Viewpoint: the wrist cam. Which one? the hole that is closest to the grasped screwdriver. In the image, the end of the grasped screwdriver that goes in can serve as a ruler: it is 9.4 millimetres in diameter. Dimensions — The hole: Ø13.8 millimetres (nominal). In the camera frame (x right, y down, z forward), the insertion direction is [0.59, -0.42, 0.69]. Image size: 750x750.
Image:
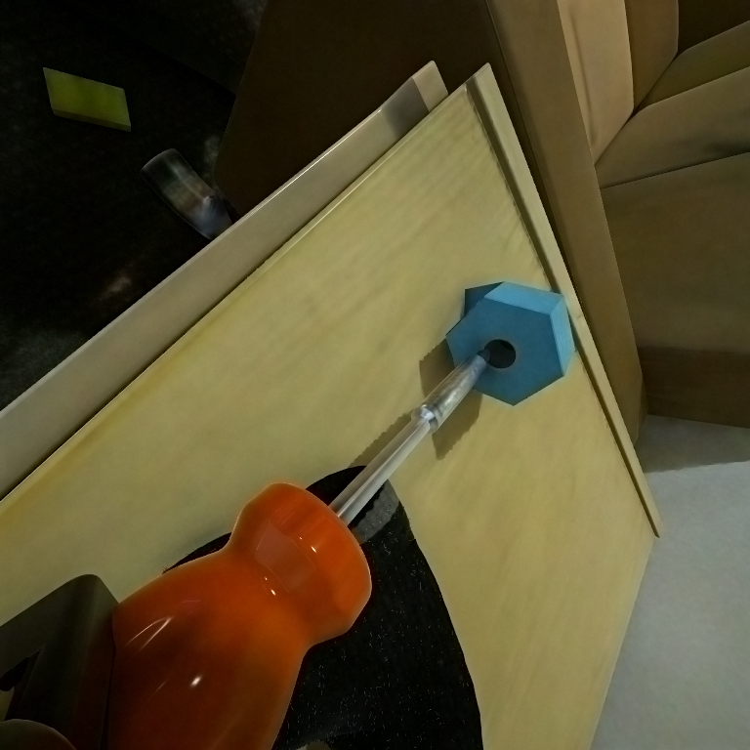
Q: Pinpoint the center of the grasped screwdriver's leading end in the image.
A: [487, 351]
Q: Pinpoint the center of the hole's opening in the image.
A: [499, 354]
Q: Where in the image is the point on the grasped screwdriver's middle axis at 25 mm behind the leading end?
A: [466, 374]
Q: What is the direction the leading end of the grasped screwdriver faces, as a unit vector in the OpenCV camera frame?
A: [0.58, -0.42, 0.70]
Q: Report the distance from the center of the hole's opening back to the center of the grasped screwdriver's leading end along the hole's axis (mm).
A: 0.4
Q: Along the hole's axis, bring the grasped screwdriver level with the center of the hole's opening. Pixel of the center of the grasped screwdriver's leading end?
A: [488, 350]
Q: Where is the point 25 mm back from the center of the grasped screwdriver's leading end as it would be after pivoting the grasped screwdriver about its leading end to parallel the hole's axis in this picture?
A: [466, 374]
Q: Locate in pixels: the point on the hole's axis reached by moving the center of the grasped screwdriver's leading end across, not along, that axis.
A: [498, 354]
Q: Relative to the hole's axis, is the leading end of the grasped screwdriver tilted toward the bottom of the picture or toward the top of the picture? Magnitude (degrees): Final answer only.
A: 0°
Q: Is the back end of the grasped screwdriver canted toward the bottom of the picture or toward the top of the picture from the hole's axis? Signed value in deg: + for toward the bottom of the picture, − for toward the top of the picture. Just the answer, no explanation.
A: 0
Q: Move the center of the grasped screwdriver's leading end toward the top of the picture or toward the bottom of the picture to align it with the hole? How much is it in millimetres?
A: 0.1 mm down
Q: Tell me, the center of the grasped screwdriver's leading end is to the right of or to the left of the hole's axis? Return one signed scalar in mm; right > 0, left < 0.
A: -4.9
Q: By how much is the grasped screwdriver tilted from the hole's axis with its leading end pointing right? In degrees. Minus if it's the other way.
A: 0
